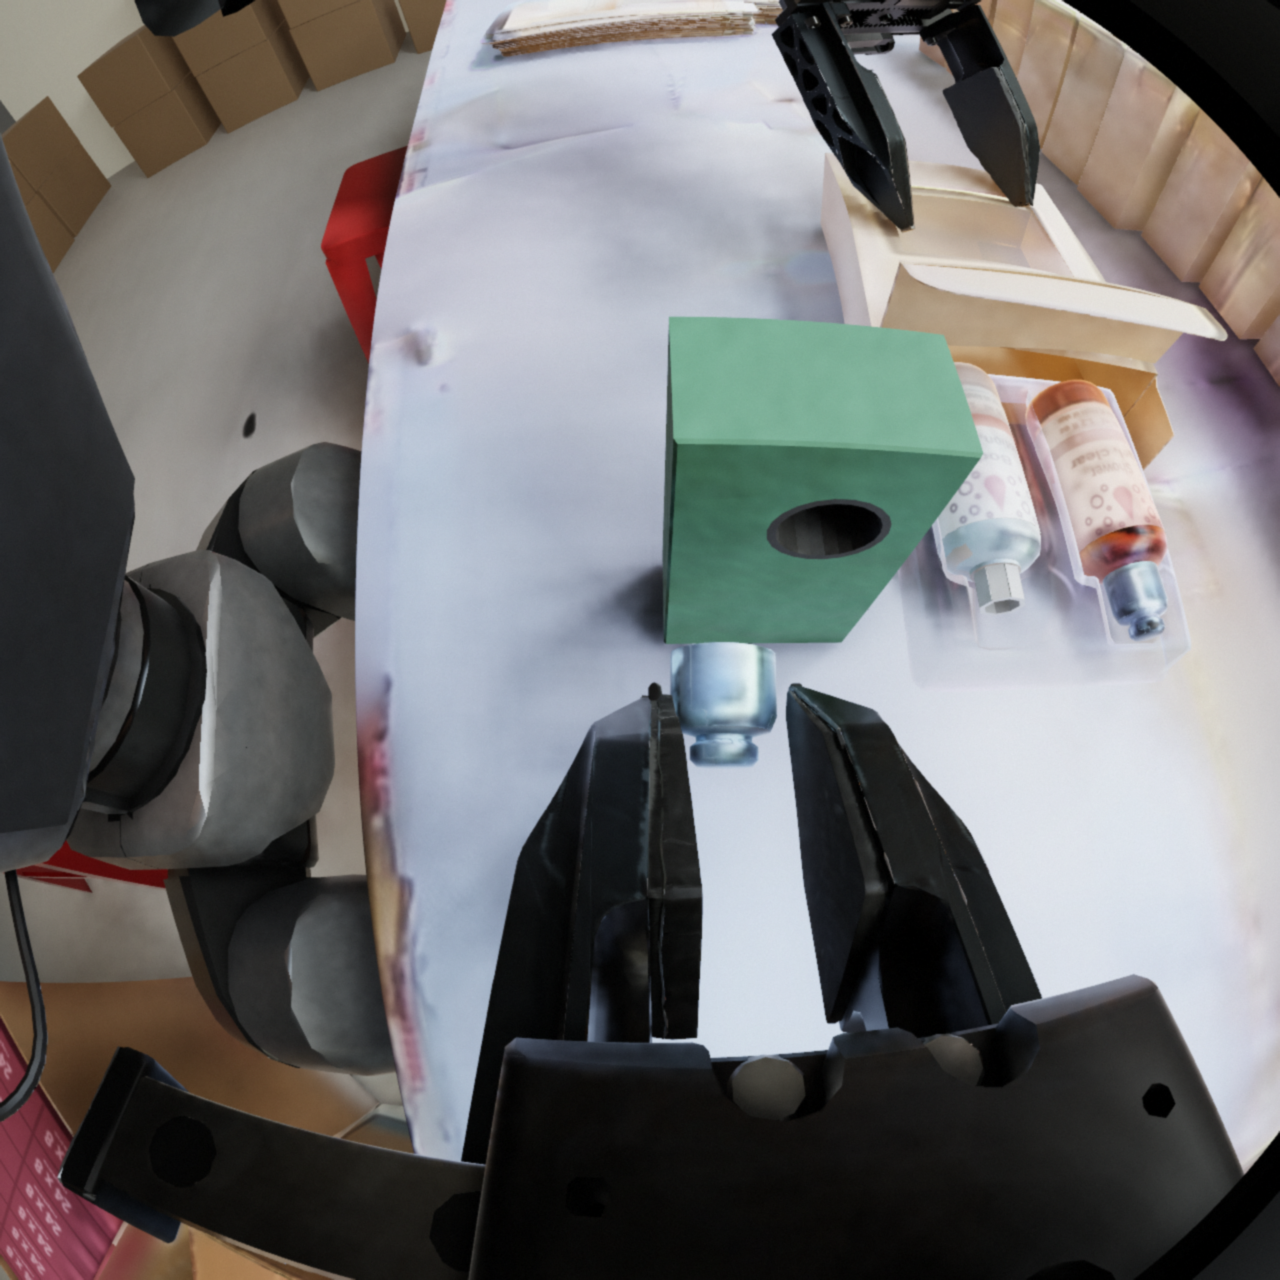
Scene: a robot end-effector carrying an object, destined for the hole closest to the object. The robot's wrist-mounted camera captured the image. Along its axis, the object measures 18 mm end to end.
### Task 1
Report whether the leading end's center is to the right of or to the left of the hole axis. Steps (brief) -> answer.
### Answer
Leading end at [722, 654], hole at [829, 531]
Gap along the axis ≈ 20.8 mm
Pushed straight in, it lands at [717, 541]
Its miss has a component of 113.0 px to the left
Scale that way ≈ 5.7 px/mm
Offset = 113.0 / 5.7 = 19.8 mm
Answer: Left
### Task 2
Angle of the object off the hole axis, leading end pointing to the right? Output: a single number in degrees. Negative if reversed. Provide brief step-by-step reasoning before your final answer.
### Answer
Leading end at [722, 654]
10 mm back along its center line: [723, 714]
If it were straight, that would be at [725, 713]
The difference has a component of 1.8 px to the left
At about 6.2 px/mm, that's 1.8 / 6.2 = 0.3 mm
Its rear end leans asin(0.3 / 10) = 2° that way, so its leading end points to the right
Answer: +2
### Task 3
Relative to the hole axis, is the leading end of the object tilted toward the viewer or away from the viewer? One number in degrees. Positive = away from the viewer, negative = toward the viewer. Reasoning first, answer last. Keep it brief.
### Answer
If it were straight, the object would be seen about 72° from end-on
It's seen about 76° from end-on
Its rear end leans 76 - 72 = 4° away from the viewer, so its leading end points toward the viewer
Answer: -4
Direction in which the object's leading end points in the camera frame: [0.01, -0.96, 0.27]
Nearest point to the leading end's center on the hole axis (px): [843, 645]
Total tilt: 4°
